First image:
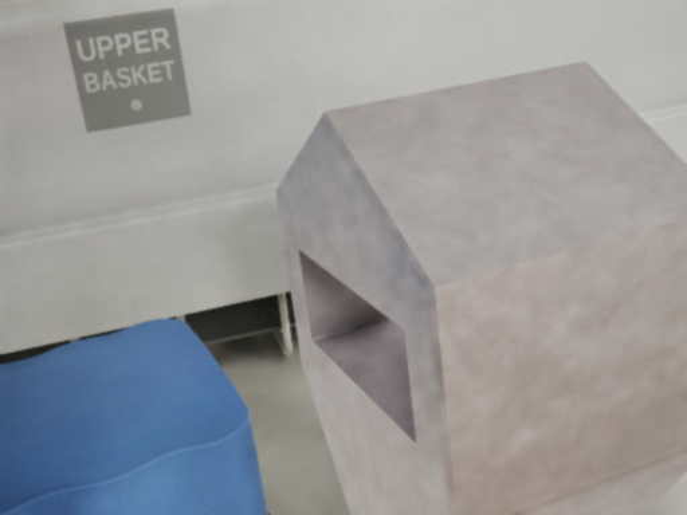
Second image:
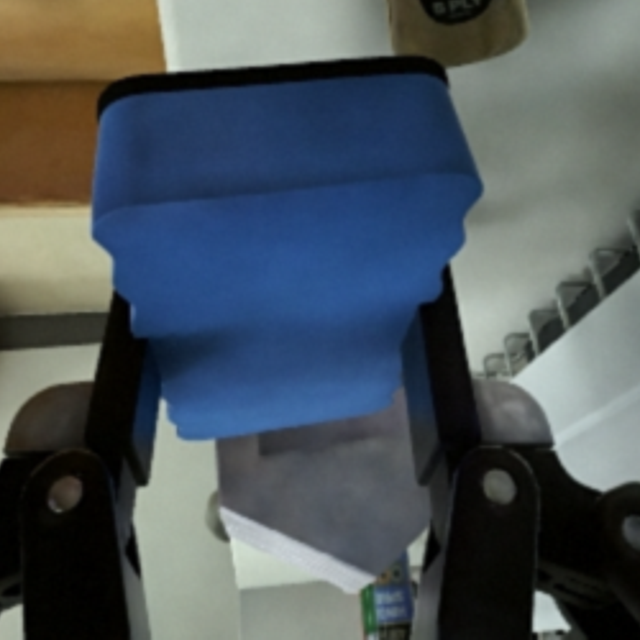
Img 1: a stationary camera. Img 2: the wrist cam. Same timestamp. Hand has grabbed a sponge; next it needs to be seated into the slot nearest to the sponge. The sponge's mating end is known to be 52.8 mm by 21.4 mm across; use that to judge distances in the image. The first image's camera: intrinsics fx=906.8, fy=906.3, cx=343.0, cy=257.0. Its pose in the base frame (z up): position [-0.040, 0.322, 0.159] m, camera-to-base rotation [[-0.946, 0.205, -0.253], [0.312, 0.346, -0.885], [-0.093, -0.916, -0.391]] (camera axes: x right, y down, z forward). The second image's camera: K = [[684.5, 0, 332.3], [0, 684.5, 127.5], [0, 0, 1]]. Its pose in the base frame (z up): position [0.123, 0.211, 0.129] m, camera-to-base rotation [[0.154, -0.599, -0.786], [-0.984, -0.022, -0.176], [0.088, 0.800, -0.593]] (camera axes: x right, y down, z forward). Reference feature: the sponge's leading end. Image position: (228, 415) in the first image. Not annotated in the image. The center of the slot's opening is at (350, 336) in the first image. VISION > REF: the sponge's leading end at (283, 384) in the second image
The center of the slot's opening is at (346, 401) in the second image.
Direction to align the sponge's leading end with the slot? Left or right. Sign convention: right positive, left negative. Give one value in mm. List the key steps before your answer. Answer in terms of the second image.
Leading end at (283, 384), slot at (346, 401)
Gap along the axis ≈ 30.2 mm
Pushed straight in, it lands at (281, 415)
Its miss has a component of 64.2 px left
Scale that way ≈ 3.41 px/mm
Offset = 64.2 / 3.41 = 18.8 mm
=> 18.8

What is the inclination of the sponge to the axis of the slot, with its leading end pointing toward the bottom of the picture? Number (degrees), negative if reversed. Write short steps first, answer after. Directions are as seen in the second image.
Leading end at (283, 384)
50 mm back along its center line: (285, 300)
If it were straight, that would be at (289, 307)
The difference has a component of 7.1 px toward the top of the picture
At about 4.84 px/mm, that's 7.1 / 4.84 = 1.5 mm
Its back end leans asin(1.5 / 50) = 2° that way, so its leading end points toward the bottom of the picture
=> 2

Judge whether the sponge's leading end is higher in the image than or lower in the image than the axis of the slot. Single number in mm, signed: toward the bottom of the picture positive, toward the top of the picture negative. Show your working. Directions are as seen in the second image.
Leading end at (283, 384), slot at (346, 401)
Gap along the axis ≈ 30.2 mm
Pushed straight in, it lands at (281, 415)
Its miss has a component of 15.3 px toward the bottom of the picture
Scale that way ≈ 3.57 px/mm
Offset = 15.3 / 3.57 = 4.3 mm
=> 4.3

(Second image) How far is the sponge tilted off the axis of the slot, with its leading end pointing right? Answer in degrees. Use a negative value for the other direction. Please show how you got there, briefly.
Leading end at (283, 384)
50 mm back along its center line: (285, 300)
If it were straight, that would be at (289, 307)
The difference has a component of 3.9 px left
At about 5.08 px/mm, that's 3.9 / 5.08 = 0.8 mm
Its back end leans asin(0.8 / 50) = 1° that way, so its leading end points right
=> 1
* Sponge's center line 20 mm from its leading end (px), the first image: (109, 454)
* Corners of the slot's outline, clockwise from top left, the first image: (298, 249), (404, 329), (416, 444), (311, 340)
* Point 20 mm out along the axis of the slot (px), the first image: (254, 363)
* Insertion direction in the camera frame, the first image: [0.92, -0.23, 0.32]
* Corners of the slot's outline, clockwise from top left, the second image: (252, 377), (424, 352), (442, 427), (259, 456)
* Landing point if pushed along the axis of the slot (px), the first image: (391, 366)
